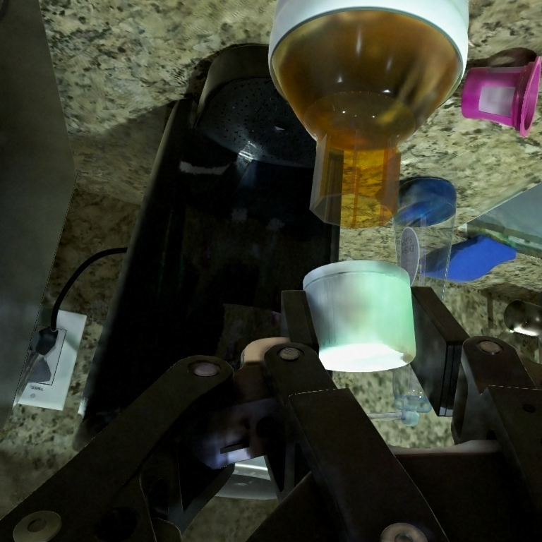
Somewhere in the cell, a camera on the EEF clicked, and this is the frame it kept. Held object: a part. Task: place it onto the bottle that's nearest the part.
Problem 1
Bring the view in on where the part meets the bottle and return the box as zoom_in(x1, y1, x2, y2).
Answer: zoom_in(180, 70, 490, 380)
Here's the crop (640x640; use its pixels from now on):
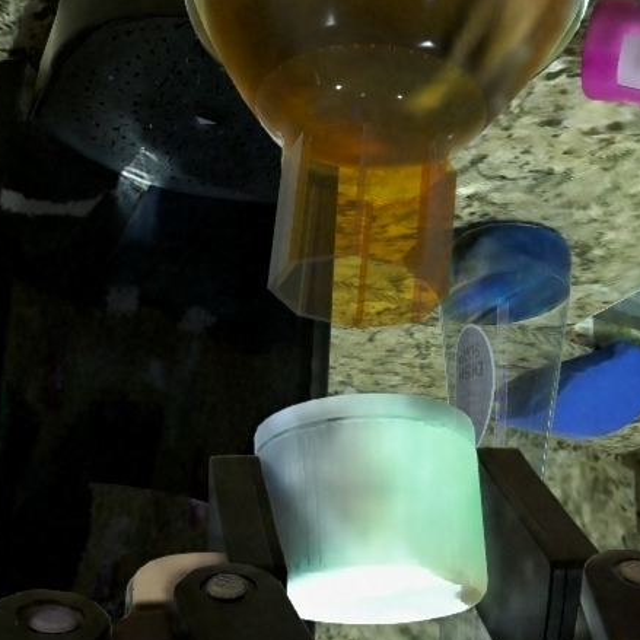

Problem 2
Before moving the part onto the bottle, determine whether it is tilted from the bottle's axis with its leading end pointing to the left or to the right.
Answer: left

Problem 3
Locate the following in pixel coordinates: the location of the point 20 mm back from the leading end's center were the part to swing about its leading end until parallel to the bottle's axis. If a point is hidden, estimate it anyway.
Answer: [350, 570]

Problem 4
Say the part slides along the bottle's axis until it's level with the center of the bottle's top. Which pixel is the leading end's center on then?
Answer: [374, 302]

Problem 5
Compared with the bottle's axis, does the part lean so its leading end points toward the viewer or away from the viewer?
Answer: away

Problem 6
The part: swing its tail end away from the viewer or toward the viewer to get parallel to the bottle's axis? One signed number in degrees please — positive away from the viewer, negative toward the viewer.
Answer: 4.1

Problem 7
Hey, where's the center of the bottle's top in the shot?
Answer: [356, 293]

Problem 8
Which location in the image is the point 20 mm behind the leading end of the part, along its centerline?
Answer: [367, 568]

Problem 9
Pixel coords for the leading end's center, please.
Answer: [362, 435]

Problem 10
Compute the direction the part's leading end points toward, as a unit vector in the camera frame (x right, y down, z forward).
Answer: [0.02, -0.92, 0.39]

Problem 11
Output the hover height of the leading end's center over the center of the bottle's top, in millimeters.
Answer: 21.4 mm

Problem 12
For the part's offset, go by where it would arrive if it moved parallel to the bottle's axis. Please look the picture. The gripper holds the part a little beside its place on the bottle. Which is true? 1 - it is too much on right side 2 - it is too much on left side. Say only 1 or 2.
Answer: 1

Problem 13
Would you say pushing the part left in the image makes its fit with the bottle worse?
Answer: No

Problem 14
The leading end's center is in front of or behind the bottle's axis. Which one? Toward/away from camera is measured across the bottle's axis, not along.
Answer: behind
